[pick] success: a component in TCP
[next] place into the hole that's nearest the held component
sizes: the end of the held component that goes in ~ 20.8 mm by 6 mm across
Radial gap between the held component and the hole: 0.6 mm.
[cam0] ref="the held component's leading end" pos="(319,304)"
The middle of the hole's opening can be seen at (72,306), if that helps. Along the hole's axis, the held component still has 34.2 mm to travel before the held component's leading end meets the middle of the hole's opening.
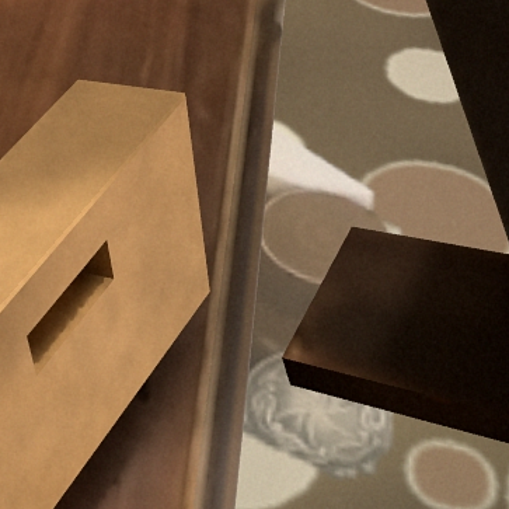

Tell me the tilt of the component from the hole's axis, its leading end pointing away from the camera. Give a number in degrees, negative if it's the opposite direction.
1
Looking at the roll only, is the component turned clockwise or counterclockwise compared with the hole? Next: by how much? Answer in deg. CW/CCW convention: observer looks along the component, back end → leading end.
Counterclockwise, 15°
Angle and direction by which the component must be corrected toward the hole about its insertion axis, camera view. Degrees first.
15° clockwise
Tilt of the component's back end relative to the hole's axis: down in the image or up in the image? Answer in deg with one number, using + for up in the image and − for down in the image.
-1
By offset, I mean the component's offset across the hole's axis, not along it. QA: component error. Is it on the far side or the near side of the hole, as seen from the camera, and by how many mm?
Near side, 1.0 mm
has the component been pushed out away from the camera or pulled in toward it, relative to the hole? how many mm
pulled in toward the camera, 1.0 mm
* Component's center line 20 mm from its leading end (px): (484,341)
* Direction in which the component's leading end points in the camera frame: [-0.80, -0.23, 0.55]
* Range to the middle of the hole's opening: 17.7 cm
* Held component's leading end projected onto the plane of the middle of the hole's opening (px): (80,254)
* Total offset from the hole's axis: 0.73 cm
